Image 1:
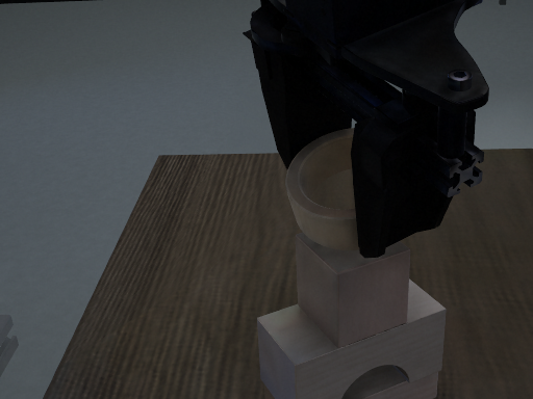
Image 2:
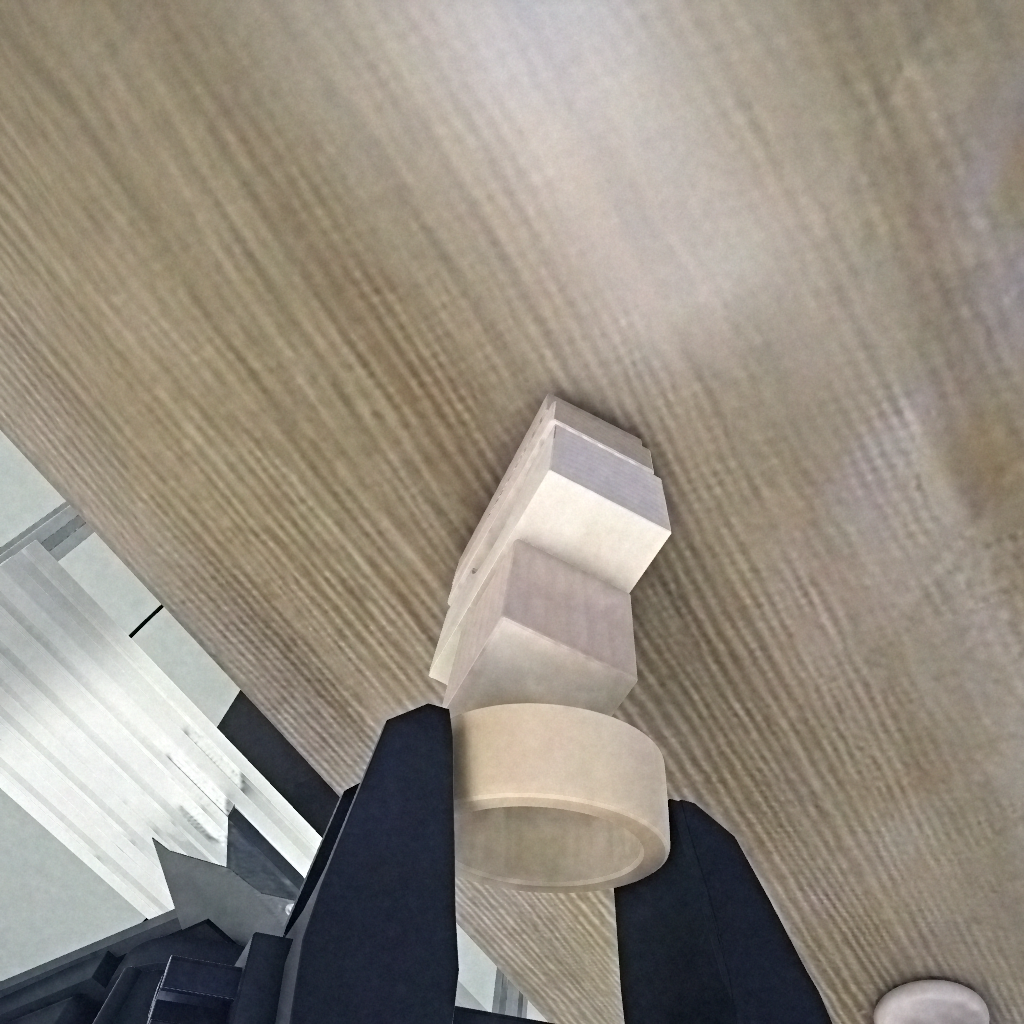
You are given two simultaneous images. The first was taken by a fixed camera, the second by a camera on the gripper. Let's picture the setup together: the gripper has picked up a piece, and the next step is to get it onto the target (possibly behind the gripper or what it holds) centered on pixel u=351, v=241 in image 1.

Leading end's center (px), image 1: (356, 201)
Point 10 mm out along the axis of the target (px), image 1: (351, 215)
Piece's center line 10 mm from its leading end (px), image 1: (351, 180)
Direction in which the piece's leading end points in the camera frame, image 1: [0.24, 0.68, 0.69]
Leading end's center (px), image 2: (541, 764)
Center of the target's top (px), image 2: (535, 702)
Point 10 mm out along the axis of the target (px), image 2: (532, 739)
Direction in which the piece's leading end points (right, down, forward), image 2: [0.07, -0.72, 0.69]
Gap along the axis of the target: 16 mm
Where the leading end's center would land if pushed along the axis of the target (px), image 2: (546, 704)
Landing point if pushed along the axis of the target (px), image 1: (356, 243)
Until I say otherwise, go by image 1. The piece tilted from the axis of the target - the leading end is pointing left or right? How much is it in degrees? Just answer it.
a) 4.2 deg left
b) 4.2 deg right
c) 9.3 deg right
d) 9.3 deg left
c
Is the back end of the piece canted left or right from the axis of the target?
Left
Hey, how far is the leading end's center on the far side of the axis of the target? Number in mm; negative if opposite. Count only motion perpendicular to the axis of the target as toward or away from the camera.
-1
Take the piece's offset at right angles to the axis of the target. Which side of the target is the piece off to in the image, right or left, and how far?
Right, 2 mm
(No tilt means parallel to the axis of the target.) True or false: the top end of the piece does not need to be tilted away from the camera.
False
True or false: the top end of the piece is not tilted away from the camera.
True
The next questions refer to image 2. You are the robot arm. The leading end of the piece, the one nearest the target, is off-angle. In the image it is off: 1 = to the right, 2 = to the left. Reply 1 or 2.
2
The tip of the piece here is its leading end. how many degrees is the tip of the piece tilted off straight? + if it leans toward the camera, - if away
+20.3°
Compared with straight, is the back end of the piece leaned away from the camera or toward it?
Away from the camera
